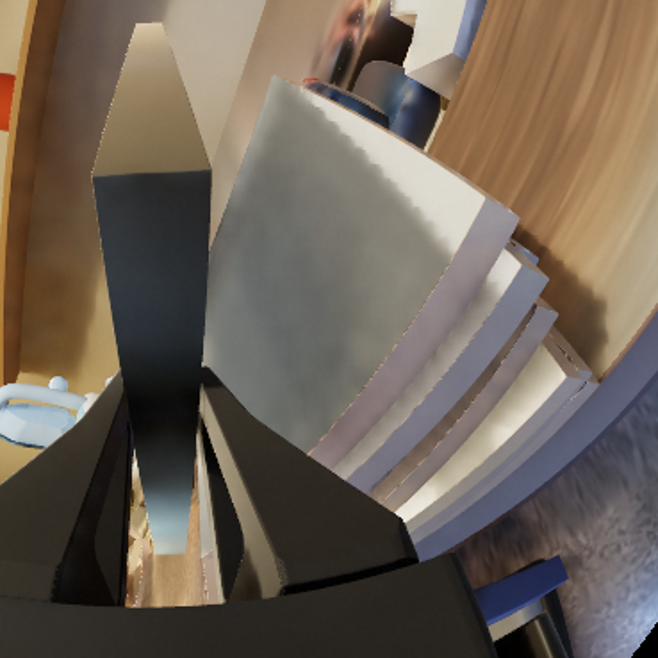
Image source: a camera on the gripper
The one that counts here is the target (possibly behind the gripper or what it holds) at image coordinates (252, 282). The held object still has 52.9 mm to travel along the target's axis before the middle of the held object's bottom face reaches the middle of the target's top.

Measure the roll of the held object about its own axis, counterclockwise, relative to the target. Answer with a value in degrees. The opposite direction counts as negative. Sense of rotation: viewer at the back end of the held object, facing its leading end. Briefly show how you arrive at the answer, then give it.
Across its leading end, its midline runs from (170, 46) to (176, 386)
Matched to the target, that would run from (169, 44) to (177, 399)
So it's rolled about 6° clockwise
So: -6

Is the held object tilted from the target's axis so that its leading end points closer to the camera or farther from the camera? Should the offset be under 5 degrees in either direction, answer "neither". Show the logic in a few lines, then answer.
If it were straight, the held object would be seen about 81° from end-on
It's seen about 88° from end-on
Its back end leans 88 - 81 = 7° farther from the camera, so its leading end points closer to the camera
So: closer

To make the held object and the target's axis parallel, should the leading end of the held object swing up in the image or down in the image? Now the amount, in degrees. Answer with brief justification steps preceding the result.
Leading end at (175, 264)
10 mm back along its center line: (157, 264)
If it were straight, that would be at (158, 260)
The difference has a component of 4.7 px down in the image
At about 1.75 px/mm, that's 4.7 / 1.75 = 2.7 mm
Its back end leans asin(2.7 / 10) = 16° that way, so its leading end points up in the image
So: down, 16 degrees

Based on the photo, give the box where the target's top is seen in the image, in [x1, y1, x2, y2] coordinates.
[188, 73, 486, 559]

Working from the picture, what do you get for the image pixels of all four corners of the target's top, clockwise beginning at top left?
(272, 73), (486, 196), (201, 559), (188, 304)

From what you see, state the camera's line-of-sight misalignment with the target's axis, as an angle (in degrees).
70 degrees

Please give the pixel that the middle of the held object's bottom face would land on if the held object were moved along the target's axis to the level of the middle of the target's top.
(260, 284)
